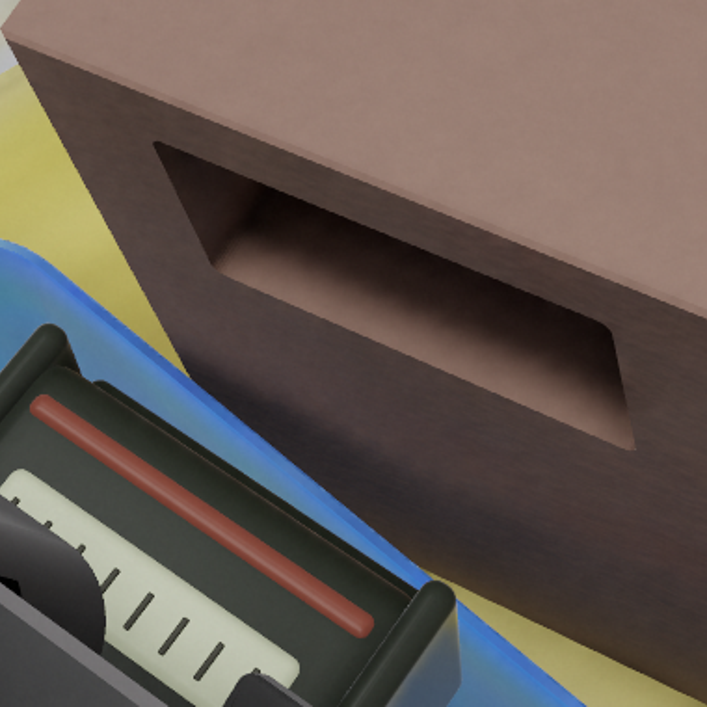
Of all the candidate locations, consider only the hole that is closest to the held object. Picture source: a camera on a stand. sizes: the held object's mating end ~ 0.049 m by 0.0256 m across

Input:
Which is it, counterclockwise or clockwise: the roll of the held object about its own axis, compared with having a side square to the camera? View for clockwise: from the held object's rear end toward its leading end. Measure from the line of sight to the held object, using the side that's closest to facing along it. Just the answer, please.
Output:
counterclockwise
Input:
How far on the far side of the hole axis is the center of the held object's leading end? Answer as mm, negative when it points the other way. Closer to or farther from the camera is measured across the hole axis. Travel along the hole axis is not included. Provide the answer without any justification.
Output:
+1.9
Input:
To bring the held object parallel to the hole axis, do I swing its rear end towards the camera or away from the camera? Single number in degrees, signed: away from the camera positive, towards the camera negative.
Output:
+0.1
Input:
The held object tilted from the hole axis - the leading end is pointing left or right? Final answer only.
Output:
right
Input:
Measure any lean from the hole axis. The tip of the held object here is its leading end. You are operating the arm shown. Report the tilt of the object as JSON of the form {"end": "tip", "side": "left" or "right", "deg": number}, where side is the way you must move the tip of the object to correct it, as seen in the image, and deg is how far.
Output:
{"end": "tip", "side": "left", "deg": 6.4}
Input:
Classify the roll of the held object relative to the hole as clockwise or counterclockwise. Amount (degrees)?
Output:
6.9° clockwise
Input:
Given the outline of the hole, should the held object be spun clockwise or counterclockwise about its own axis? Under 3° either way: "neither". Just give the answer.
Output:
counterclockwise
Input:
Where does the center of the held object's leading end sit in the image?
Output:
(263, 488)
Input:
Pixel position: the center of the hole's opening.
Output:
(393, 295)
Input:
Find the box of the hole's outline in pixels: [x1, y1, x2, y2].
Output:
[149, 137, 637, 454]
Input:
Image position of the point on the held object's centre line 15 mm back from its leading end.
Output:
(169, 612)
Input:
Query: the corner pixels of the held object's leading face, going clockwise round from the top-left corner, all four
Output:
(53, 308), (465, 580), (471, 667), (93, 411)
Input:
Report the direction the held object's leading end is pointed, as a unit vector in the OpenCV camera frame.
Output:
[0.59, -0.70, 0.41]
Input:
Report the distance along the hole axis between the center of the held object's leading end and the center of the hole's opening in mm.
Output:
23.4 mm
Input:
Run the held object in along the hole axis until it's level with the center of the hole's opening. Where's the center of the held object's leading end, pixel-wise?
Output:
(377, 294)
